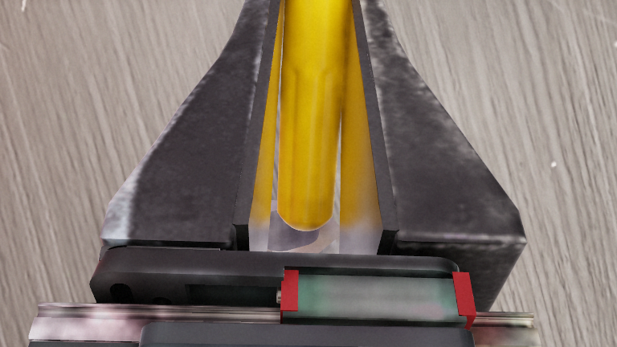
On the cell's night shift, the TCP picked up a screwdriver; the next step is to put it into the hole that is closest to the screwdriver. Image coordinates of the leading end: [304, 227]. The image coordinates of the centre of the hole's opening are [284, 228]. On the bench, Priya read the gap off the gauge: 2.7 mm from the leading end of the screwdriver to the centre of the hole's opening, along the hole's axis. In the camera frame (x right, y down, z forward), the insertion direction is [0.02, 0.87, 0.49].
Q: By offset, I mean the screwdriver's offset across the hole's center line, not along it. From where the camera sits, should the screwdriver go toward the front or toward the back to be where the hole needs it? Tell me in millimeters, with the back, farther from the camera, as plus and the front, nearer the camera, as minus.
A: +4 mm
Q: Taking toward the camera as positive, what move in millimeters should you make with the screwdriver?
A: -4 mm
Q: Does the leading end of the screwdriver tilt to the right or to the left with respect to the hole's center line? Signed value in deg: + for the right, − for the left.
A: -4
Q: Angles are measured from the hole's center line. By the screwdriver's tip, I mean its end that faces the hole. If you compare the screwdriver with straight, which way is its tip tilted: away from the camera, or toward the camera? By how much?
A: Toward the camera, 4 degrees
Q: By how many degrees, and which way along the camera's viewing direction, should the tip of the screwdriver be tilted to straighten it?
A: 4° away from the camera
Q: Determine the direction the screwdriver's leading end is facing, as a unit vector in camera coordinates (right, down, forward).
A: [-0.05, 0.90, 0.43]
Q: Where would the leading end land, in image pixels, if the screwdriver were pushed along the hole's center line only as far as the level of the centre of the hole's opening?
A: [305, 234]
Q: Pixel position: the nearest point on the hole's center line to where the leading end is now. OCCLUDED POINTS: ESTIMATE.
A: [284, 221]
